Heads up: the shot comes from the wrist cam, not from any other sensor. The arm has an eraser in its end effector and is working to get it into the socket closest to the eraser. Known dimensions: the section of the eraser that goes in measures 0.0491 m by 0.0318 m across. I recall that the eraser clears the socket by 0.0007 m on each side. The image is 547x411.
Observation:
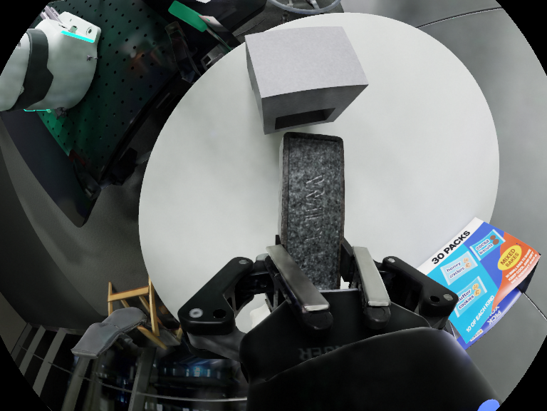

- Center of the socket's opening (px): (303, 118)
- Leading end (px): (309, 139)
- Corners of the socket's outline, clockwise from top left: (275, 117), (336, 107), (326, 120), (274, 129)
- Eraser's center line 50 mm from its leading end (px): (310, 198)
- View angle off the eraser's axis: 69.5°
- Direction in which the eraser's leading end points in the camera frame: [0.02, -1.00, 0.04]
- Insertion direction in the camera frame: [-0.23, -0.97, -0.07]
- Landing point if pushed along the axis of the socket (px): (304, 118)
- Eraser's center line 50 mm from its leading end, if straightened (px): (323, 197)
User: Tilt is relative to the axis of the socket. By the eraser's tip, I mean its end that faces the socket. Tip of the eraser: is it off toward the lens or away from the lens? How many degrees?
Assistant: Away from the lens, 9.8°
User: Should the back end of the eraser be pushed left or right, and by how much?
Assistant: Right, 12.8°
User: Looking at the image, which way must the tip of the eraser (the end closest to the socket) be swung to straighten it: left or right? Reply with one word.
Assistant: left
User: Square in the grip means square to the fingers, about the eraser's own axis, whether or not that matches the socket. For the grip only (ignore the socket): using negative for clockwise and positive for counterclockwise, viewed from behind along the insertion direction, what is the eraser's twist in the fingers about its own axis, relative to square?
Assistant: -3.5°
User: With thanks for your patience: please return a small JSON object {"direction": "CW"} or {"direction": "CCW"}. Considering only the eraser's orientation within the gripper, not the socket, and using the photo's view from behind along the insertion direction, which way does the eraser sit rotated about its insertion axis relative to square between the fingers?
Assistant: {"direction": "CW"}
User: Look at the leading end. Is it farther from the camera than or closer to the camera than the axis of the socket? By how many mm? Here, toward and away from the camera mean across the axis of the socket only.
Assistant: Unclear from this view: somewhere between 9 mm closer and 3 mm farther. I'd look again from closer, or from another side.
